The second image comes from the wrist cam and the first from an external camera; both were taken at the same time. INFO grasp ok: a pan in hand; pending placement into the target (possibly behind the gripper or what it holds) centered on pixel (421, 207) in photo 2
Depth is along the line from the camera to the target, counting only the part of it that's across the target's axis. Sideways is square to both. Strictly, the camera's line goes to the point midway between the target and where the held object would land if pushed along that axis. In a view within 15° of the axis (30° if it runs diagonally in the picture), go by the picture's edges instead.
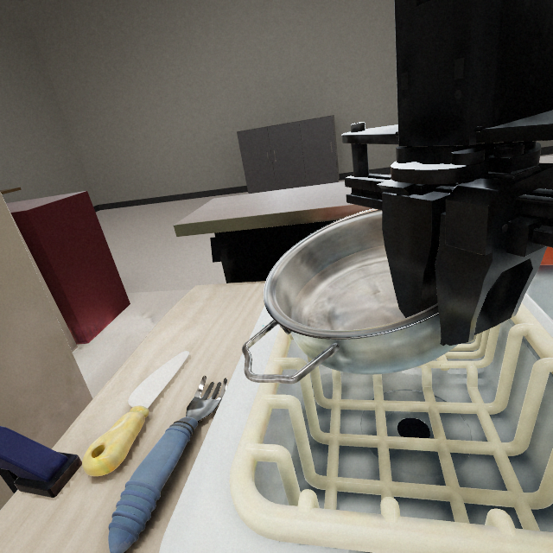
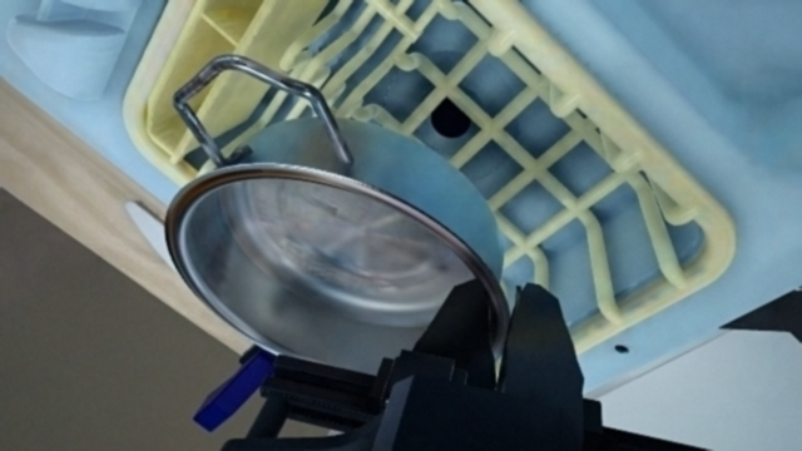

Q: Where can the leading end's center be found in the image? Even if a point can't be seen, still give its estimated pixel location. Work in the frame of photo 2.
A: (363, 226)
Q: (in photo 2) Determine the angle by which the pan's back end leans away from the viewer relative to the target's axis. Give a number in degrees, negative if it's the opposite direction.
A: 14
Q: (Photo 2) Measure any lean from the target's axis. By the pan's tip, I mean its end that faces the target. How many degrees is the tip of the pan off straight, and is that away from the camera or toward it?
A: 14°, toward the camera
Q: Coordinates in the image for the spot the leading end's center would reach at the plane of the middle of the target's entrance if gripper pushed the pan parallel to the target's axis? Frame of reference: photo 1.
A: (381, 336)
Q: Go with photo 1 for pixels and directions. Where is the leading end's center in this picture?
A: (380, 306)
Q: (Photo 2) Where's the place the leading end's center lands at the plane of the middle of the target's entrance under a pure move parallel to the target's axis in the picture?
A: (379, 199)
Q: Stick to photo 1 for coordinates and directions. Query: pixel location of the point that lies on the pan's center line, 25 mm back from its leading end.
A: (367, 265)
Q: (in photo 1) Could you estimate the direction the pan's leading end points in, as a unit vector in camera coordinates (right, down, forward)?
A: [0.38, 0.79, 0.48]
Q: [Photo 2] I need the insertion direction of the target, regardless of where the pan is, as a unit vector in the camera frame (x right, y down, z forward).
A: [0.25, -0.52, 0.81]
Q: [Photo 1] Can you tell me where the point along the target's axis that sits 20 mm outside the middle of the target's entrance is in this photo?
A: (402, 315)
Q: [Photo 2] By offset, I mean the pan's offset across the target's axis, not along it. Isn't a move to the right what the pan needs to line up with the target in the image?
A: Yes
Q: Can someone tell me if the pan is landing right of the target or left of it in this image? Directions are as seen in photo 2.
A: It's landing left of it.
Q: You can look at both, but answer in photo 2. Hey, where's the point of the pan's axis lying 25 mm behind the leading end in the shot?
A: (337, 288)
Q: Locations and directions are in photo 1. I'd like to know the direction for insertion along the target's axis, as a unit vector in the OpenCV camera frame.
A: [0.16, 0.90, 0.41]
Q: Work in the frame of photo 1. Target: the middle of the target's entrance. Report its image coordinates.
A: (402, 351)
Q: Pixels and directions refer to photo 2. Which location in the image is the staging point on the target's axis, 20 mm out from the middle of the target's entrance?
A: (407, 238)
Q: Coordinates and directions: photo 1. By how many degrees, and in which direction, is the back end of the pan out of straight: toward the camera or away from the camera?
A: 10°, toward the camera
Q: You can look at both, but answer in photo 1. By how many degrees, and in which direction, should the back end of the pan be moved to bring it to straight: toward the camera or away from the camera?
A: 10°, away from the camera
